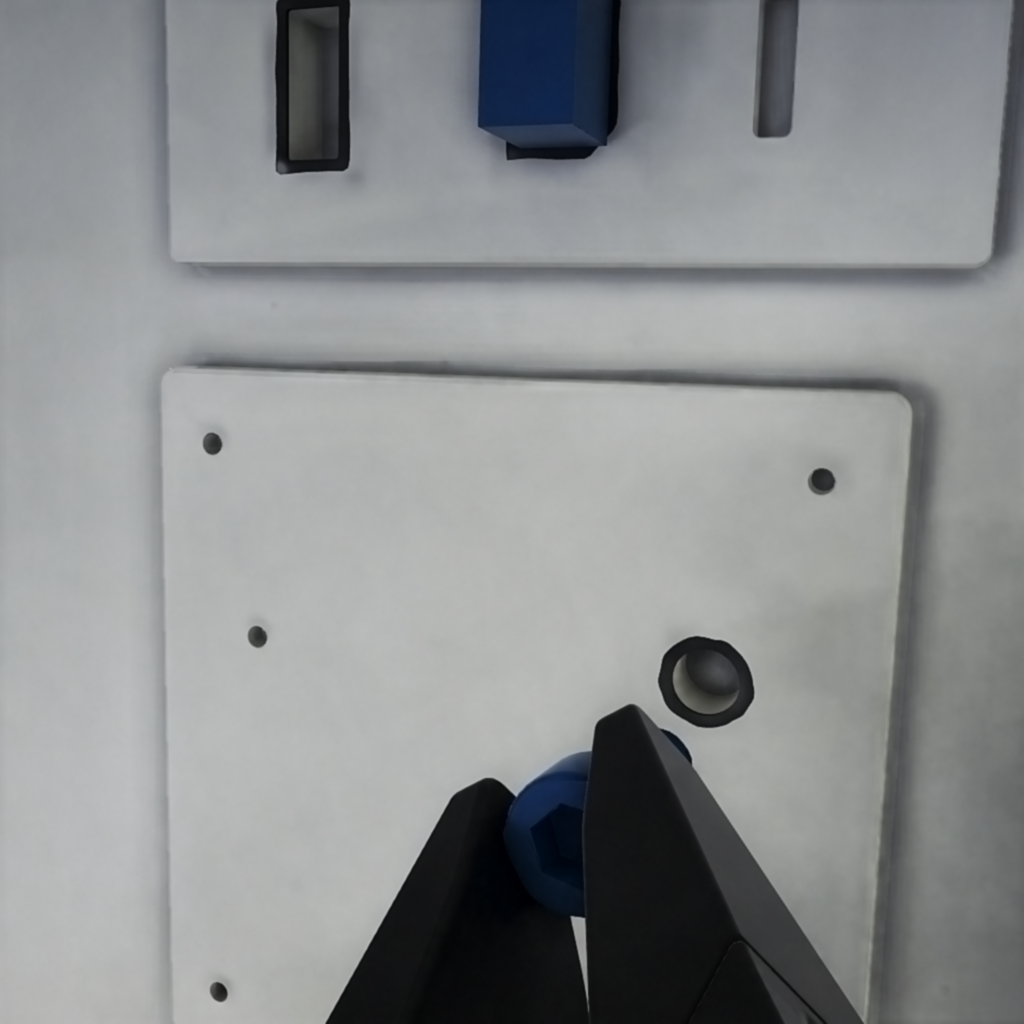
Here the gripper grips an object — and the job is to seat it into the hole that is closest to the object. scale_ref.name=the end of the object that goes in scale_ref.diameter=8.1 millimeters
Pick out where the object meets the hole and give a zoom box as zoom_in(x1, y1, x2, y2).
zoom_in(580, 580, 840, 840)
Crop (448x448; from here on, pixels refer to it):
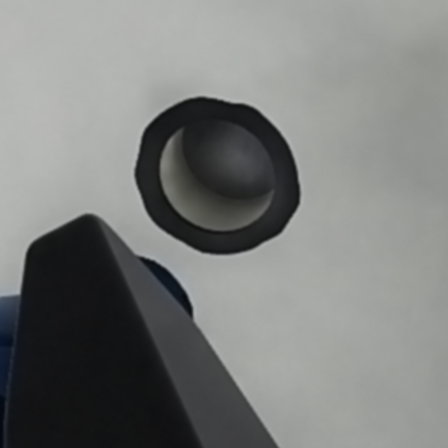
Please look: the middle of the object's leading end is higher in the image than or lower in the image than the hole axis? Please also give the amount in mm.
0 mm
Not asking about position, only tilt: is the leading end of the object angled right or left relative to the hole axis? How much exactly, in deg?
right, 2°
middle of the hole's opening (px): [215, 176]
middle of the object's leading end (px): [130, 316]
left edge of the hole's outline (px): [157, 171]
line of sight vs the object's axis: 21°
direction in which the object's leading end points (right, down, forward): [0.37, -0.05, 0.93]
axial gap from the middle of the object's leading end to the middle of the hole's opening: 32 mm
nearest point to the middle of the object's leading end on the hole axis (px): [124, 311]
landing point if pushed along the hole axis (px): [220, 180]
